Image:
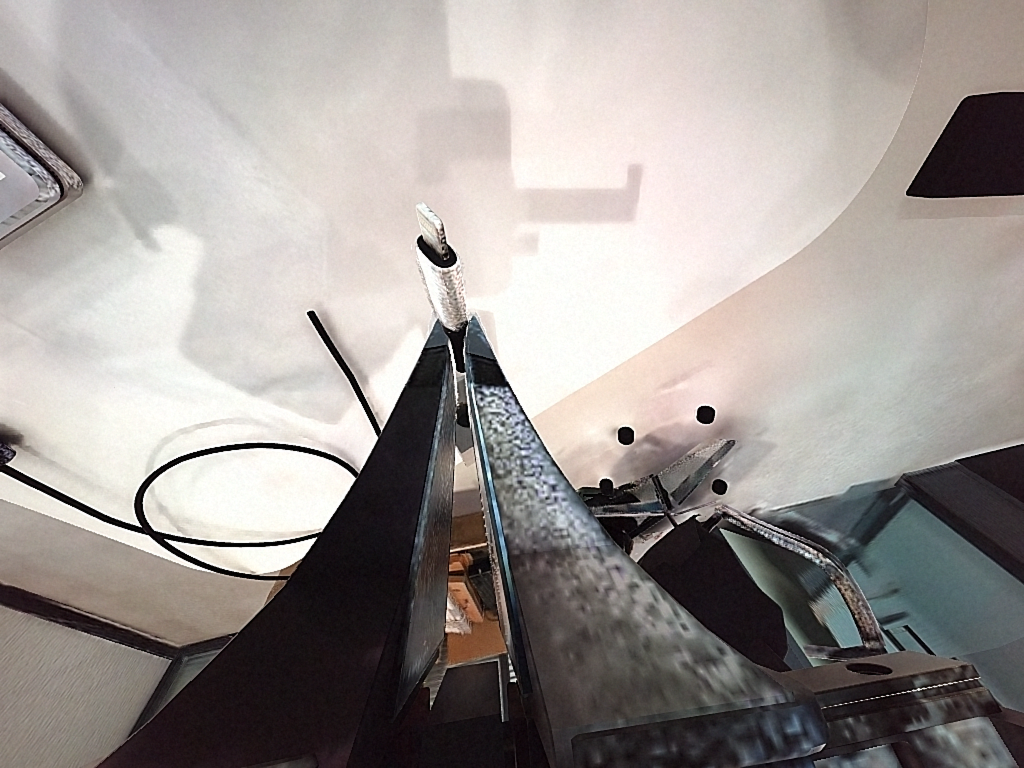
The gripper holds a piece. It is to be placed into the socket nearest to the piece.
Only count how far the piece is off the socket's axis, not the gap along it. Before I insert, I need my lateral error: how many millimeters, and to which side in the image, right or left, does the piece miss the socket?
2 mm, right

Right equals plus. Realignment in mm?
-2 mm

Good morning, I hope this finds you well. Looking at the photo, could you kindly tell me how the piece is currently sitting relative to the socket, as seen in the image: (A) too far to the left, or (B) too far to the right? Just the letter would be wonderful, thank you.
B

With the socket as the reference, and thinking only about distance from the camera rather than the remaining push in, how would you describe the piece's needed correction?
Closer to the camera

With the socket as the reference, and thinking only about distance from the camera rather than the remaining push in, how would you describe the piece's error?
Further from the camera than the target
